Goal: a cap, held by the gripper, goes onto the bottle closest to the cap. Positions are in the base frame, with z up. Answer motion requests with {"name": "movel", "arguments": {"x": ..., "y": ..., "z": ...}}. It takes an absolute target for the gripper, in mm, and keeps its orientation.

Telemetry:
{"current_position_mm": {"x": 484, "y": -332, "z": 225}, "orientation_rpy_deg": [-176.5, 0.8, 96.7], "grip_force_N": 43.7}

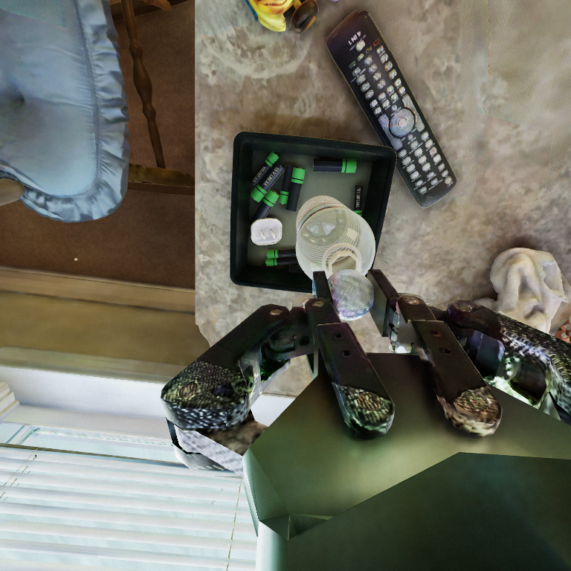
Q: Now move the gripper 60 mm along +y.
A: {"name": "movel", "arguments": {"x": 484, "y": -272, "z": 225}}
